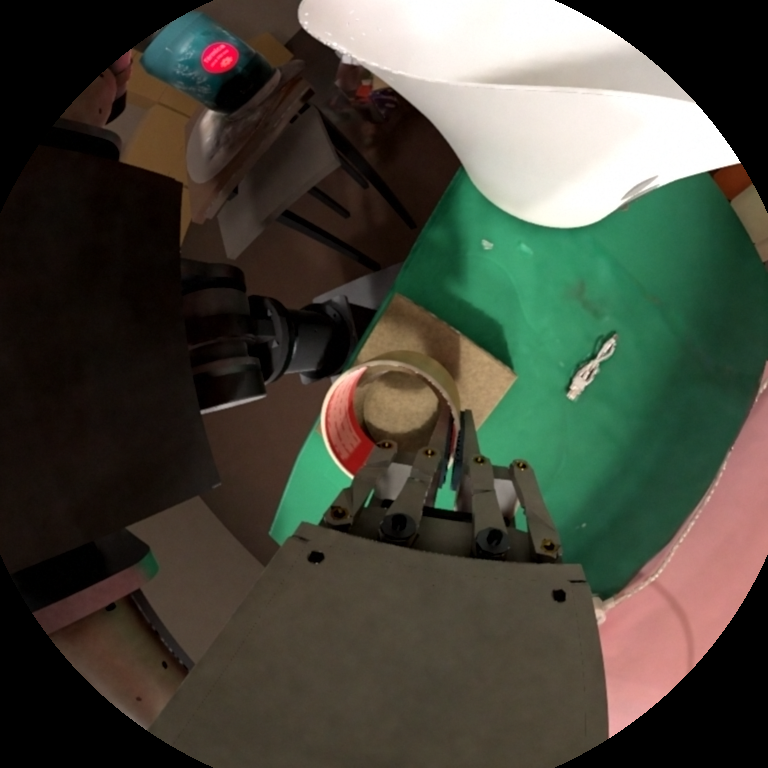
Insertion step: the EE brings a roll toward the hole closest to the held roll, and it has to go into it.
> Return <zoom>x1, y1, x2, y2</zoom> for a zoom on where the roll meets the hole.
<zoom>270, 230, 550, 510</zoom>
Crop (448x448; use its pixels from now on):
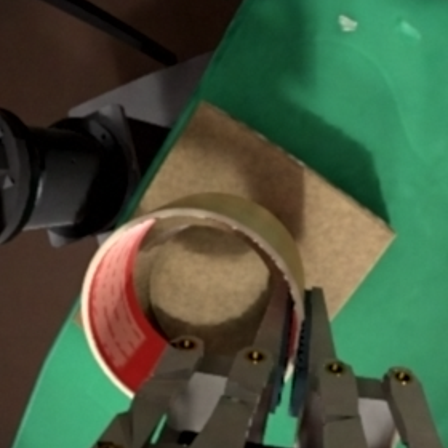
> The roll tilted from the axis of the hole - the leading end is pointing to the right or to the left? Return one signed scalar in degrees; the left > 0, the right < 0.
+8
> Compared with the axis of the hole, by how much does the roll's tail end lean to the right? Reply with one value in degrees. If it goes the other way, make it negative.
+8
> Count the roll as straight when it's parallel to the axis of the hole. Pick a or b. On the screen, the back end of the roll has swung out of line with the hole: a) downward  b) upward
a
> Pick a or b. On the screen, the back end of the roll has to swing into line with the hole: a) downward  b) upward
b
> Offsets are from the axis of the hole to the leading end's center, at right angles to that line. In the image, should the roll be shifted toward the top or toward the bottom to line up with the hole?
Toward the bottom
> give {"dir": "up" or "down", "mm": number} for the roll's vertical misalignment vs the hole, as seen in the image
{"dir": "up", "mm": 18.3}
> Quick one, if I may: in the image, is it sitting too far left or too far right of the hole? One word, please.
right
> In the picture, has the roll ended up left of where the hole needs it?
No
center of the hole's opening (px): (197, 306)
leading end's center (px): (213, 282)
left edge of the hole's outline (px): (126, 298)
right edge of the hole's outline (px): (278, 313)
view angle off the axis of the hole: 25°
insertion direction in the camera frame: [0.38, -0.12, 0.92]
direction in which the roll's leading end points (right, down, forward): [0.25, -0.22, 0.94]
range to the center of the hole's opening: 23.8 cm
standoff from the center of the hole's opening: 24.3 mm
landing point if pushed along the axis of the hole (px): (229, 273)
